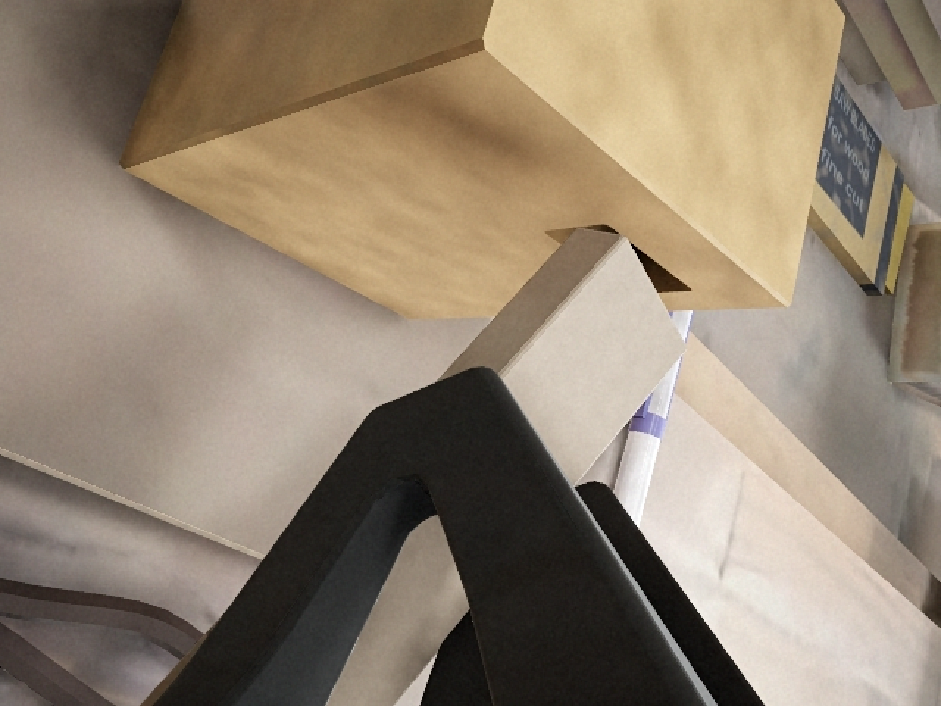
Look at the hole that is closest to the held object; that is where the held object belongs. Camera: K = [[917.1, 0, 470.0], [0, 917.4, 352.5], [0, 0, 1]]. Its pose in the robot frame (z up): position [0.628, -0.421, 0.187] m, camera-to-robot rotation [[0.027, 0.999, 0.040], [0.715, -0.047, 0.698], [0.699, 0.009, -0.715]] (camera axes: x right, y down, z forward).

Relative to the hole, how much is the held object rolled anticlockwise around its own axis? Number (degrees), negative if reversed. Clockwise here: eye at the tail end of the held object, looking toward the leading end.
+0.2
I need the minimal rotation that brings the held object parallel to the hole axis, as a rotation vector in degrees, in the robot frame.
[-6, -14, 21]
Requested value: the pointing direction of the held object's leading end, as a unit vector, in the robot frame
[-0.68, 0.69, 0.25]
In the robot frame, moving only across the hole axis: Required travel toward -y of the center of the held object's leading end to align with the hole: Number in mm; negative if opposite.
-7.6
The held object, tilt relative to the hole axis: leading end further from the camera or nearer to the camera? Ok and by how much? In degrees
7.7 degrees further
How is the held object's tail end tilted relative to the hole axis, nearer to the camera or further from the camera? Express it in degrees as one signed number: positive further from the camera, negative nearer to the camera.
-7.7
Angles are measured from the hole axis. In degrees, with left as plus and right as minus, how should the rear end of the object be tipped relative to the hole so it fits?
-25.0°
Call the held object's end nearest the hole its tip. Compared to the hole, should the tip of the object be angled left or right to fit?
Left.
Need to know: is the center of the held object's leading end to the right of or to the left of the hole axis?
right
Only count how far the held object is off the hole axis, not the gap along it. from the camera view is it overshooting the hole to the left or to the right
to the right
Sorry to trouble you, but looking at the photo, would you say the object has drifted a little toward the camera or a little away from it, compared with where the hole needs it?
toward
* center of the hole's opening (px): (619, 261)
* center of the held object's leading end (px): (634, 288)
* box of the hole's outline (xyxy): [542, 223, 693, 294]
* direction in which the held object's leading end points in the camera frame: [0.65, -0.71, 0.27]
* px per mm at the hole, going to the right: 7.8
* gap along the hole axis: 7.7 mm
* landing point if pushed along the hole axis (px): (648, 227)
